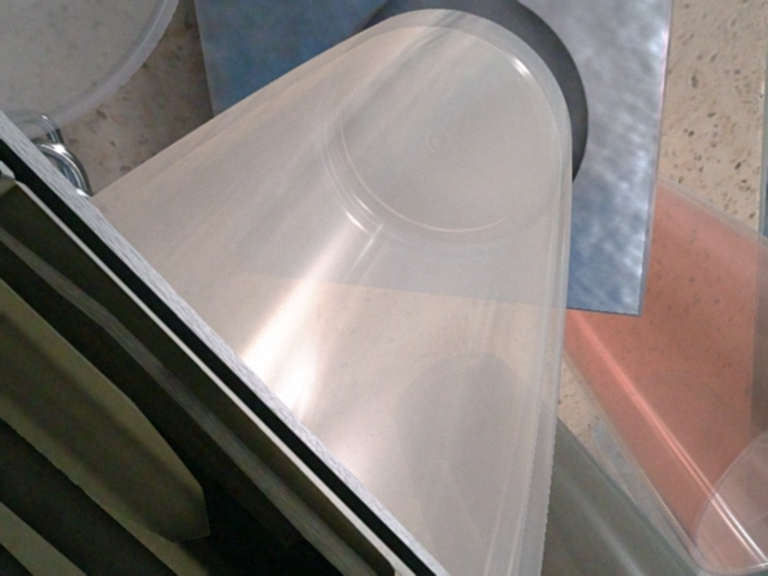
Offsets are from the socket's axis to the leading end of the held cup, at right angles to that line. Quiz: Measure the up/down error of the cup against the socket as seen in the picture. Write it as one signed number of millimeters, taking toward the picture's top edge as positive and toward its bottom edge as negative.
-1.4 mm
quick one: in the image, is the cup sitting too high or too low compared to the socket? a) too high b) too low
b
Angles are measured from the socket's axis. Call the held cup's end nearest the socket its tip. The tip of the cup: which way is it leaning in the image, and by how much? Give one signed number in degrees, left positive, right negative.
2°
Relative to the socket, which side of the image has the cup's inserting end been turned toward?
Left
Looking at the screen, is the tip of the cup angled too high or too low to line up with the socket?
Too high
